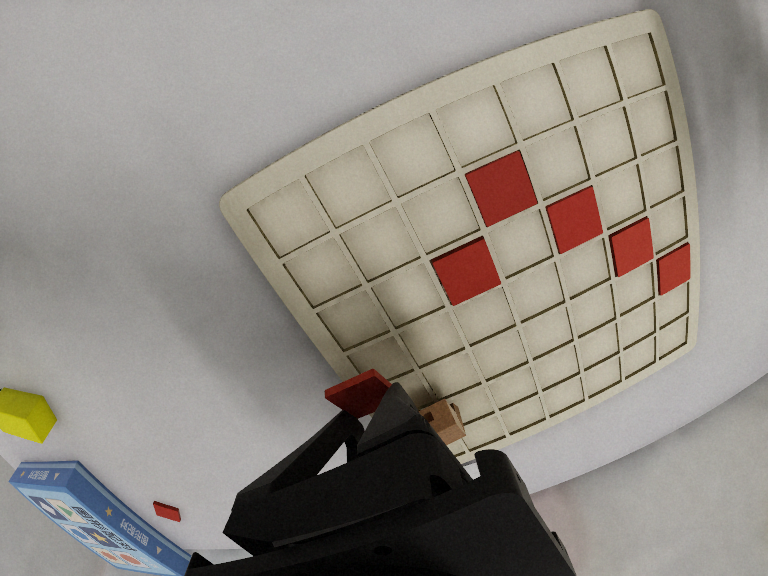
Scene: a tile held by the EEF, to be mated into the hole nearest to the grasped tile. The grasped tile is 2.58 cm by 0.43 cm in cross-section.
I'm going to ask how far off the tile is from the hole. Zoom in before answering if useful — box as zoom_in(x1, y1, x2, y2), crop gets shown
zoom_in(330, 330, 490, 490)
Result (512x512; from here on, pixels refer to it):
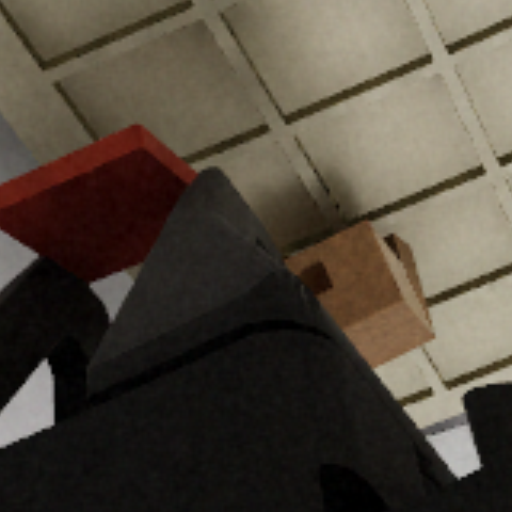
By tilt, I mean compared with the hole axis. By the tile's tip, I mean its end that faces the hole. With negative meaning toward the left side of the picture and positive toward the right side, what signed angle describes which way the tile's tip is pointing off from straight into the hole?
+7°
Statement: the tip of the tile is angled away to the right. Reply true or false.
true
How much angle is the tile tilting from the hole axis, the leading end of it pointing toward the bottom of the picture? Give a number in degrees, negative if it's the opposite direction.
4
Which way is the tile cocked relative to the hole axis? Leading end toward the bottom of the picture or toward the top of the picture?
Down
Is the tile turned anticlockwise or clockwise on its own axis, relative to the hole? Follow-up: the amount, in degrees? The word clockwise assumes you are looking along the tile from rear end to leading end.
Clockwise, 7°
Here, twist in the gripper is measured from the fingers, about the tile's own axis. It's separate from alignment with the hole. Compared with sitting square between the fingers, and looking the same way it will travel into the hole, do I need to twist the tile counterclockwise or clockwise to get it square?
counterclockwise
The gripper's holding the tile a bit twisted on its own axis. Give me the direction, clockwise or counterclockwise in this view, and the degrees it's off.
Clockwise, 6°
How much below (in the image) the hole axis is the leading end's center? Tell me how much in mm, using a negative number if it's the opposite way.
-2.4
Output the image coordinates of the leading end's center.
(156, 244)
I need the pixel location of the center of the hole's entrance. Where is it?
(254, 309)
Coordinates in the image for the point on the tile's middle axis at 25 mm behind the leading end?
(61, 173)
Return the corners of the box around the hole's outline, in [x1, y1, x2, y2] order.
[177, 259, 333, 356]
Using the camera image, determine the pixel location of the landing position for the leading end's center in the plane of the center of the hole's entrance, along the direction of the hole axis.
(225, 299)
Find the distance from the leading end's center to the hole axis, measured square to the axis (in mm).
5.6 mm
